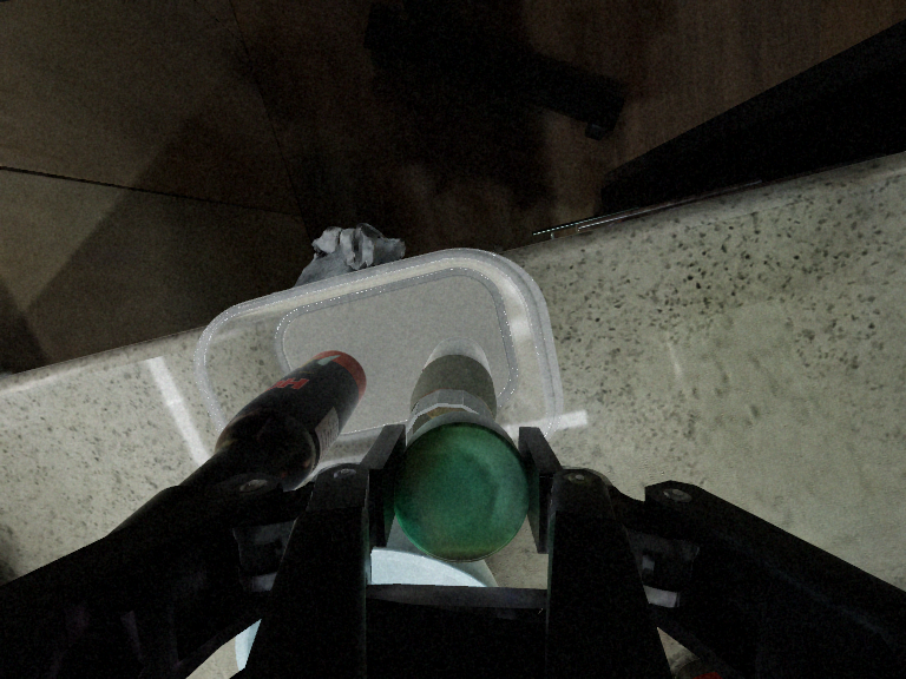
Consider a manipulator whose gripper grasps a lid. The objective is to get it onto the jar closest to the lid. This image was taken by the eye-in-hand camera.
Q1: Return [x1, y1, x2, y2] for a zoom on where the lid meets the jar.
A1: [360, 330, 590, 560]
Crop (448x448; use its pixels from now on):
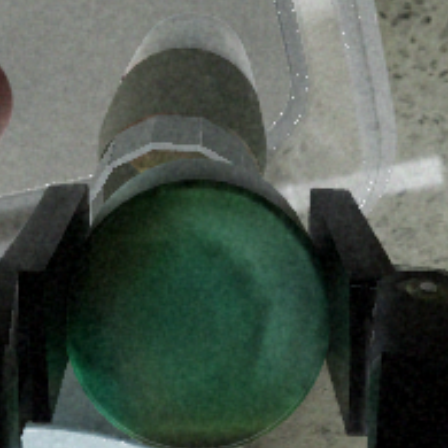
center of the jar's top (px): (174, 226)
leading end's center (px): (195, 277)
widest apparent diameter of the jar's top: 185 px
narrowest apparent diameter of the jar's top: 161 px
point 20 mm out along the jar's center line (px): (167, 291)
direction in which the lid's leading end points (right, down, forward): [0.03, 0.00, 1.00]
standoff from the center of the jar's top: 16.7 mm
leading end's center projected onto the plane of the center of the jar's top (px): (197, 225)
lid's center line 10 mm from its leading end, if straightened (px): (194, 316)
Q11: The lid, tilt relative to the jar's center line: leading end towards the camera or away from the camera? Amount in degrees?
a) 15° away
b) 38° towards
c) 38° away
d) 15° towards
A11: a
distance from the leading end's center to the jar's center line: 4.7 mm
